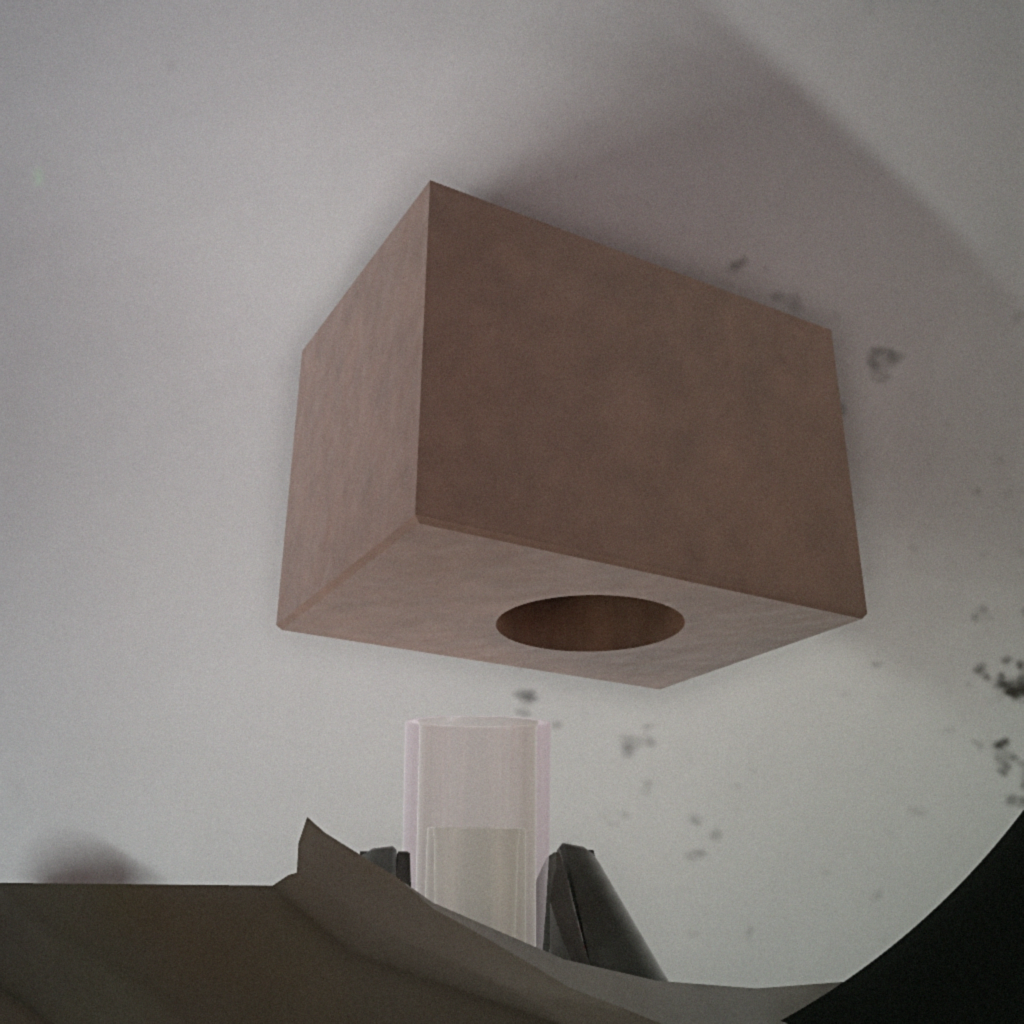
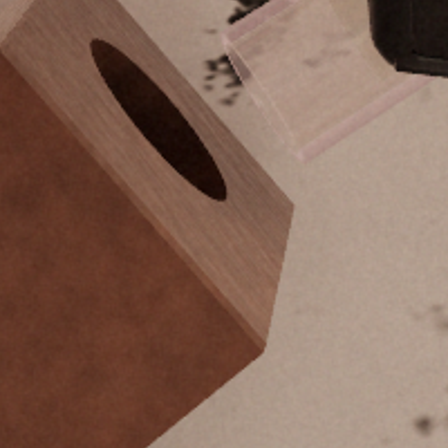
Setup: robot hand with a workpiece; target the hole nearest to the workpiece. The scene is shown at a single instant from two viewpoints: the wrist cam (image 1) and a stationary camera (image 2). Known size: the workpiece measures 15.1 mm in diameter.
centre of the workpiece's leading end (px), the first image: (478, 721)
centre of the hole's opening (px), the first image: (589, 625)
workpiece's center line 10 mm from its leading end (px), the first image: (476, 821)
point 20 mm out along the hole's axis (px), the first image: (594, 811)
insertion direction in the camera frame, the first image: [0.01, -0.92, 0.39]
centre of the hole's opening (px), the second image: (159, 119)
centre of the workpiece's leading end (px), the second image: (261, 99)
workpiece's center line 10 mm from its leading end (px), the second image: (349, 42)
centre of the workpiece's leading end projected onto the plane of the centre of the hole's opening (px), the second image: (171, 172)
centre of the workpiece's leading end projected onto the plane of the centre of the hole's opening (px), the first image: (480, 616)
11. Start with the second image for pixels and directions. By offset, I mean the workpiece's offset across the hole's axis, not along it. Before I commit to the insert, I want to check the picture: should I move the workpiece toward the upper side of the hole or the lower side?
Move it toward the upper side in the picture.
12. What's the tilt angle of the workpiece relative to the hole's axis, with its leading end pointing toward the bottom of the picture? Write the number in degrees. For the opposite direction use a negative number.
-6
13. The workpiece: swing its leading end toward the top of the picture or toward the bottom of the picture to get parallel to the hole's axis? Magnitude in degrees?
6 deg down
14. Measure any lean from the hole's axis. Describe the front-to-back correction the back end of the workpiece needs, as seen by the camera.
Leaning toward the camera
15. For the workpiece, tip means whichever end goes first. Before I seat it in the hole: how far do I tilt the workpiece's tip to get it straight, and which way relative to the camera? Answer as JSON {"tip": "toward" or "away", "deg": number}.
{"tip": "away", "deg": 5}
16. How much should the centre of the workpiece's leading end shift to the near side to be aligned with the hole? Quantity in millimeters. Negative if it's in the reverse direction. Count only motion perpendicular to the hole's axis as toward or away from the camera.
-11.4
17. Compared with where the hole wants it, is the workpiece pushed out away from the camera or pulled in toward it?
Pulled in
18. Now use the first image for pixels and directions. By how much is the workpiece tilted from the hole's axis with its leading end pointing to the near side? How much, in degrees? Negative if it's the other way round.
+8
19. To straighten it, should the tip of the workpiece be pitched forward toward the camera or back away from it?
The tip should be pitched back away from the camera.
